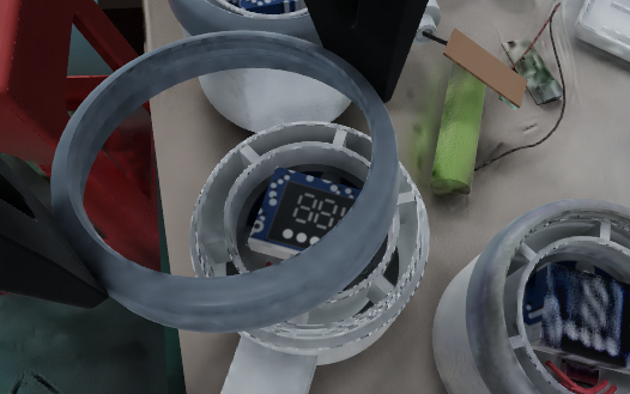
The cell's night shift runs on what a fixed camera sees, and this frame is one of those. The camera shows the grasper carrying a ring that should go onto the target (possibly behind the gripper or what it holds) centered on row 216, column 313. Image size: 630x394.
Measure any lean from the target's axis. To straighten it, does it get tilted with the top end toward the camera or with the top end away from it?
Top toward

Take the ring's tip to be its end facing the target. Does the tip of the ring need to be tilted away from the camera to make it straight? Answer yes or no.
yes

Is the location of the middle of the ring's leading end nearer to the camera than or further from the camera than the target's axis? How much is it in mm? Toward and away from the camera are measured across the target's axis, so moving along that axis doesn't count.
further, 3.2 mm

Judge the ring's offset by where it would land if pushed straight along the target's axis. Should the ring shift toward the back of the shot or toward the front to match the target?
Toward the front

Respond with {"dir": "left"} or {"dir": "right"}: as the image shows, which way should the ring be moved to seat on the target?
{"dir": "right"}

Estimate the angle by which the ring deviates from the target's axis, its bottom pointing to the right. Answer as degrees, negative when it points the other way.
3

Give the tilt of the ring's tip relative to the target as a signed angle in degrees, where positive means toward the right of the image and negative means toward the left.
+3°

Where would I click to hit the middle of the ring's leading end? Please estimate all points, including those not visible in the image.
(241, 177)

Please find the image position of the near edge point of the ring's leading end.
(260, 329)

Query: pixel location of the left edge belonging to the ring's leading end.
(73, 207)

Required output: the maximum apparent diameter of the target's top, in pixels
229 px

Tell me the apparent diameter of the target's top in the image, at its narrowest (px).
210 px

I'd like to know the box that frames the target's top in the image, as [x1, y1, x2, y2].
[195, 119, 424, 331]

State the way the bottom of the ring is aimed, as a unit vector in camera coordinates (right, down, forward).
[-0.04, 0.47, 0.88]

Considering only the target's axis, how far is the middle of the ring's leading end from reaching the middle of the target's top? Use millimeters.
17.8 mm

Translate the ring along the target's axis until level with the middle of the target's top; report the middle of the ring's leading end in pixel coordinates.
(253, 213)

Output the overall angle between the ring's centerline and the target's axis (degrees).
9 deg
